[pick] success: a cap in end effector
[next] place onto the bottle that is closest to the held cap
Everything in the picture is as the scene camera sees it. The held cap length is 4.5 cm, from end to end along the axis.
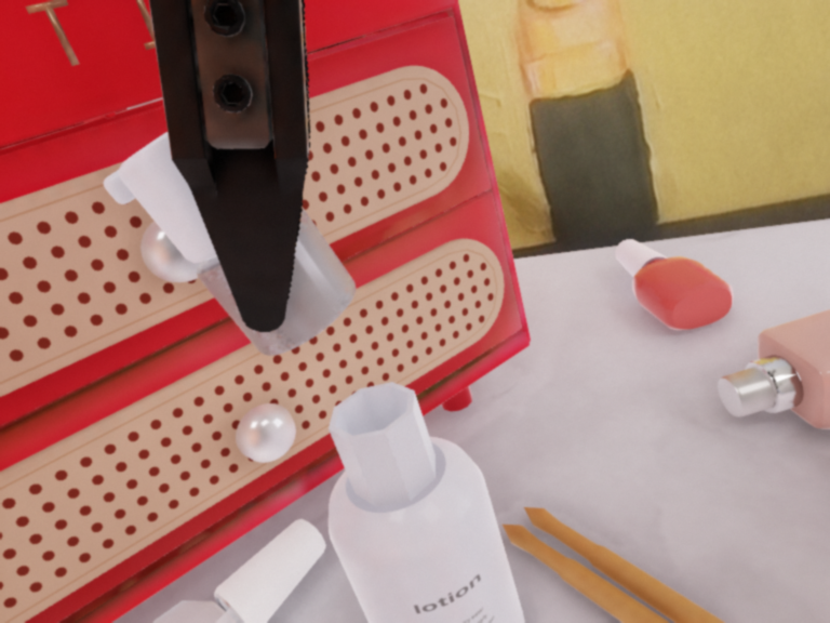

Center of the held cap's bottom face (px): (309, 318)
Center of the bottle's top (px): (372, 409)
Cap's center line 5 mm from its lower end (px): (295, 300)
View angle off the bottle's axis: 58°
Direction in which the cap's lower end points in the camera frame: [0.51, 0.76, 0.40]
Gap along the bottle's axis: 21.4 mm
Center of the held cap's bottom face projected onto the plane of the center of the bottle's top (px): (340, 398)

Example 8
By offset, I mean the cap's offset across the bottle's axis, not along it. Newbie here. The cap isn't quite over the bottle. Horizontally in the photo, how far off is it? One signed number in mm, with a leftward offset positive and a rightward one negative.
+5.6 mm

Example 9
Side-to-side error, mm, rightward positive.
-5.6 mm

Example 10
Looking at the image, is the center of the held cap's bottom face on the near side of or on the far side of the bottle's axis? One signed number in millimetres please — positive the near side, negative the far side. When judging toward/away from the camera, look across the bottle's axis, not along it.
-9.2
